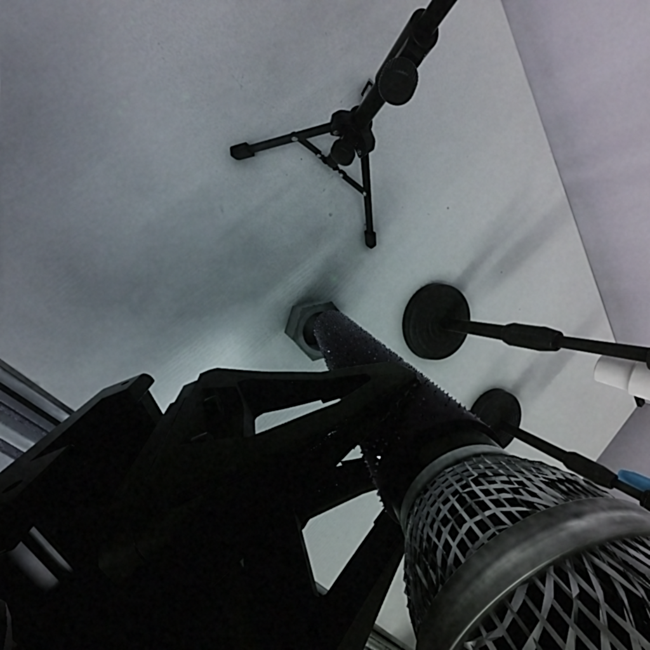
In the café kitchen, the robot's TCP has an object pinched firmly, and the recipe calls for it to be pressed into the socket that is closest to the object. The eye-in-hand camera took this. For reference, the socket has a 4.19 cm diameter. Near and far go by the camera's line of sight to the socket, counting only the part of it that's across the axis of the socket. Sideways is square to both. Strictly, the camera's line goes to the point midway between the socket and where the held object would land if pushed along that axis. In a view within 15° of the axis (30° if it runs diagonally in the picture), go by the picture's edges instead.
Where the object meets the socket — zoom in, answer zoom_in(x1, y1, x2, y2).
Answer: zoom_in(280, 260, 430, 410)
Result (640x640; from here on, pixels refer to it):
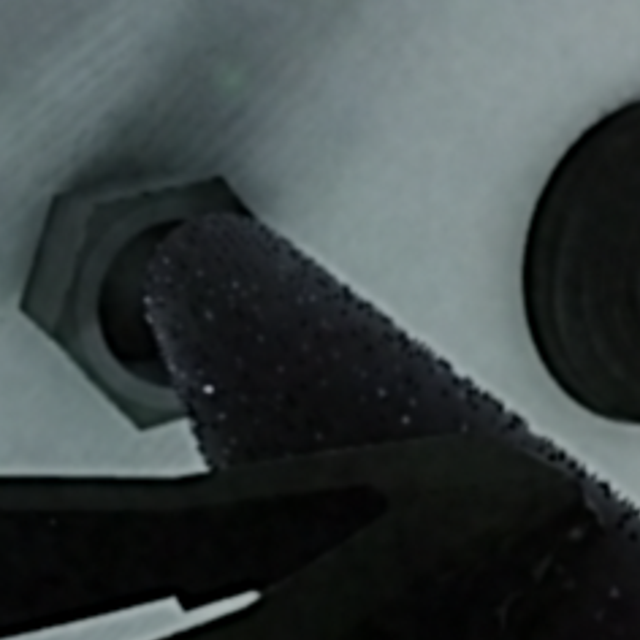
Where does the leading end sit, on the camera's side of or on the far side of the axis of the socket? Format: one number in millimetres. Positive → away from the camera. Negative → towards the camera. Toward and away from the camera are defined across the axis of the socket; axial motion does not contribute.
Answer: 0.8
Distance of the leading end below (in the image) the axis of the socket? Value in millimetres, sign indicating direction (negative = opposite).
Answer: -7.6
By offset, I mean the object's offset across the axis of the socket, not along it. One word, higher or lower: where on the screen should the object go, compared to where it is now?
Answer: lower
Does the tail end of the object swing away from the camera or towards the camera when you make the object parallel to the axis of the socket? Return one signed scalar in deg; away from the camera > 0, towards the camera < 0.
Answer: 6
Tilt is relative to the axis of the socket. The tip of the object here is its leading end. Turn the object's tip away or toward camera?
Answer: toward
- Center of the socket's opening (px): (181, 304)
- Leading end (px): (219, 286)
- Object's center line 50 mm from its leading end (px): (269, 352)
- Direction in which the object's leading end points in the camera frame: [-0.16, -0.24, 0.96]
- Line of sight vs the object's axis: 18°
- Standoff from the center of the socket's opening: 15.8 mm
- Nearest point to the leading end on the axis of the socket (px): (202, 315)
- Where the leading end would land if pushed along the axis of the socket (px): (196, 277)
